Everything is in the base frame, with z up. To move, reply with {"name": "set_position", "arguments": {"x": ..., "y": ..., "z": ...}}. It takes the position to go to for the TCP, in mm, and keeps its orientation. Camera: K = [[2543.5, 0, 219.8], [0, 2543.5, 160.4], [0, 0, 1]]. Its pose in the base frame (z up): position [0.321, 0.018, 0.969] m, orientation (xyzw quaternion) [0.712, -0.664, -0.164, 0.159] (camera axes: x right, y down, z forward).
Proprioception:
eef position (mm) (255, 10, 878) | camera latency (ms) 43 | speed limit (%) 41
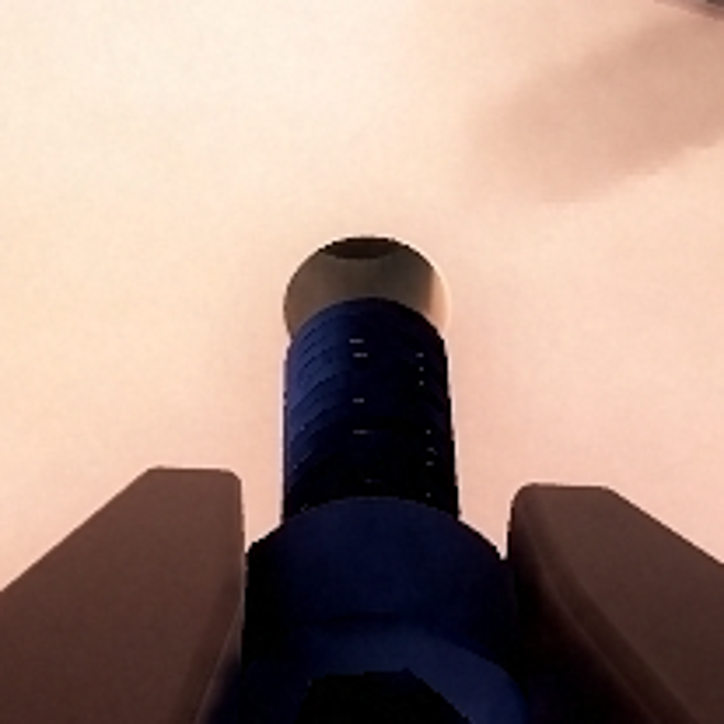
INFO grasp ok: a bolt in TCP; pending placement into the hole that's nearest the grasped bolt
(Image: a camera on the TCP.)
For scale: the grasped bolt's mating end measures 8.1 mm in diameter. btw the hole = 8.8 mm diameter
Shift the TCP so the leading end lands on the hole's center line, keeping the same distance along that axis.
{"name": "set_position", "arguments": {"x": 250, "y": 9, "z": 878}}

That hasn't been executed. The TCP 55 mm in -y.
{"name": "set_position", "arguments": {"x": 255, "y": -45, "z": 878}}
